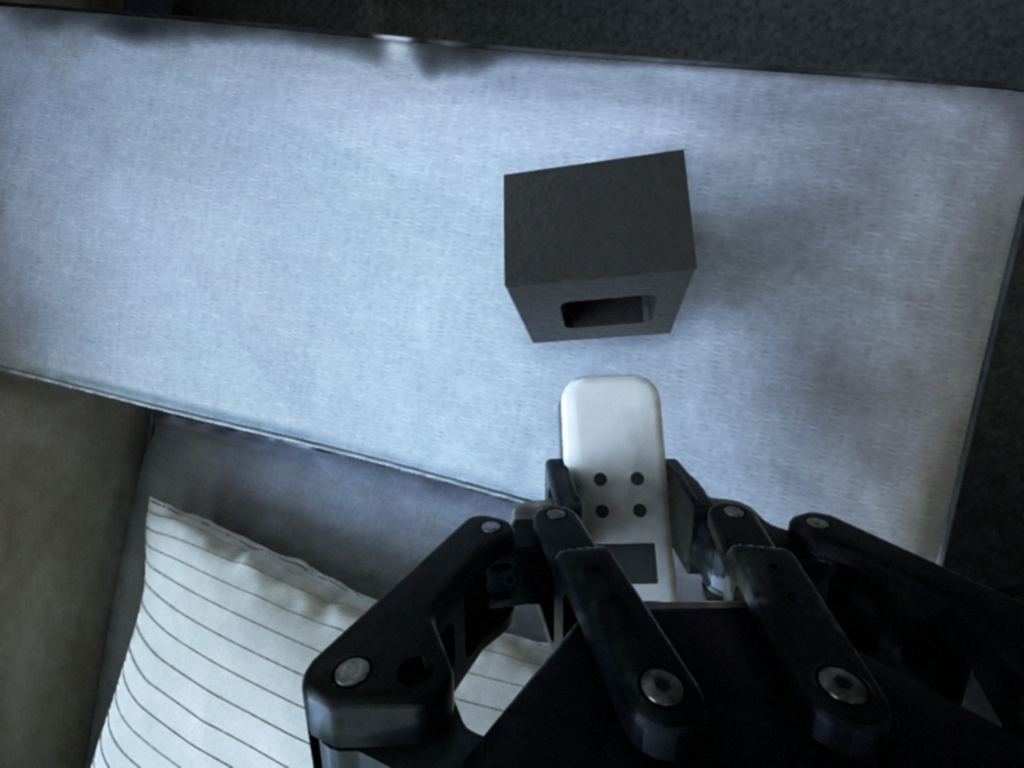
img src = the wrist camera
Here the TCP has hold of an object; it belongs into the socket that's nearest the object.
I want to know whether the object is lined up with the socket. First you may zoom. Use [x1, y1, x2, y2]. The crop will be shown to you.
[380, 160, 840, 620]
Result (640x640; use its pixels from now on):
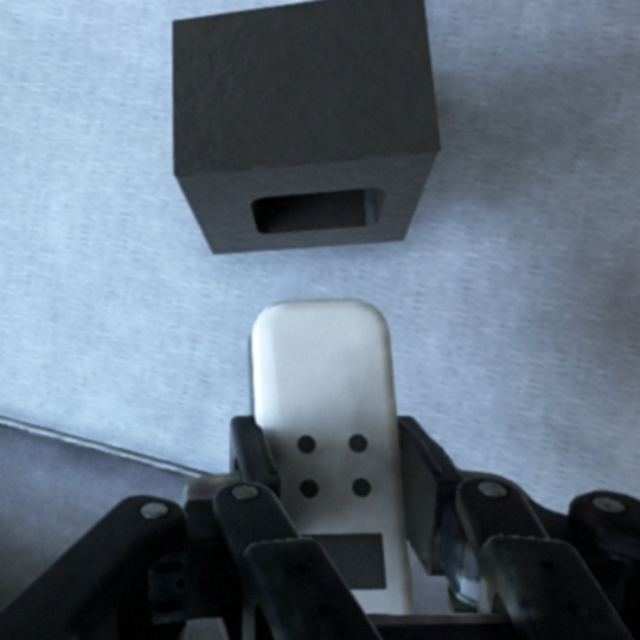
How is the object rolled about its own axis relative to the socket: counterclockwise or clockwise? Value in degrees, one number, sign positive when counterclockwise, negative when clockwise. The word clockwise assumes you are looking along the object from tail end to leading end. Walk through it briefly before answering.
Across its leading end, its midline runs from (263, 309) to (360, 306)
Matched to the socket, that would run from (263, 311) to (361, 305)
So it's rolled about 10° clockwise
=> -10
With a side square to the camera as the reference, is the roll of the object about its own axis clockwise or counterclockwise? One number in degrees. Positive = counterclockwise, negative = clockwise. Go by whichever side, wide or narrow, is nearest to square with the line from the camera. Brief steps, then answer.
Across its leading end, its midline runs from (263, 309) to (360, 306)
Square to the camera, that would run from (263, 311) to (361, 304)
So it's rolled about 11° clockwise
=> -11
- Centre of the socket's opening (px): (316, 212)
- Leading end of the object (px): (312, 308)
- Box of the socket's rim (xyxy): [248, 186, 387, 234]
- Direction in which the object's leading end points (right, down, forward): [-0.02, -0.98, 0.22]
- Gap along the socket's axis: 27.5 mm
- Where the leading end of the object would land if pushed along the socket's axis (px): (306, 211)
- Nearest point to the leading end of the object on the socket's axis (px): (322, 308)
